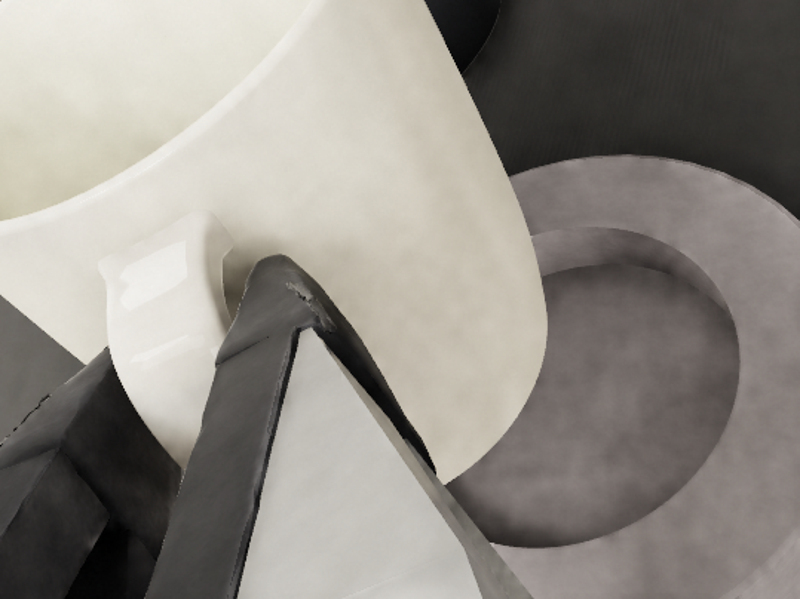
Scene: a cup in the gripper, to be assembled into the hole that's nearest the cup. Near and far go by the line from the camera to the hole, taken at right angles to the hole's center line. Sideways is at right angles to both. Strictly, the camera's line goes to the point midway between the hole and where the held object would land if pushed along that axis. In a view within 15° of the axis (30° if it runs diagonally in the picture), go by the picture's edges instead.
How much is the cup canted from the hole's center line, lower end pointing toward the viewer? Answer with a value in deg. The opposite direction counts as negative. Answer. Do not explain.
5

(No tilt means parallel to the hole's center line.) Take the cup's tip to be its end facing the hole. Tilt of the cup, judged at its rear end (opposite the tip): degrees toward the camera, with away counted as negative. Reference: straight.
-5°

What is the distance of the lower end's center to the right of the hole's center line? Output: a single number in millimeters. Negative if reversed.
-22

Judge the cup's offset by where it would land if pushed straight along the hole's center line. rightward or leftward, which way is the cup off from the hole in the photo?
leftward

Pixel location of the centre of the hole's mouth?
(549, 374)

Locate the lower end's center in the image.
(392, 369)

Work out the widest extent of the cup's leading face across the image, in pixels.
330

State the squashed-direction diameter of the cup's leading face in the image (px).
234

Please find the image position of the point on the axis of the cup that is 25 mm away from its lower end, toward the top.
(325, 284)

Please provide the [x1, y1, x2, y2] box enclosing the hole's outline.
[386, 227, 740, 548]

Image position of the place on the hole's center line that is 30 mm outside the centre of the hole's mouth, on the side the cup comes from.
(488, 289)

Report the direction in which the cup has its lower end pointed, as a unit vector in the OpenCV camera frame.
[0.53, 0.66, 0.53]

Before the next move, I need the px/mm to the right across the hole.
5.2

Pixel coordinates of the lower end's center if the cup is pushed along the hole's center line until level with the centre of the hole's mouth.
(455, 440)

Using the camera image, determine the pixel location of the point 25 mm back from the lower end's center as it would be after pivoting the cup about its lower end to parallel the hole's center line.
(326, 294)
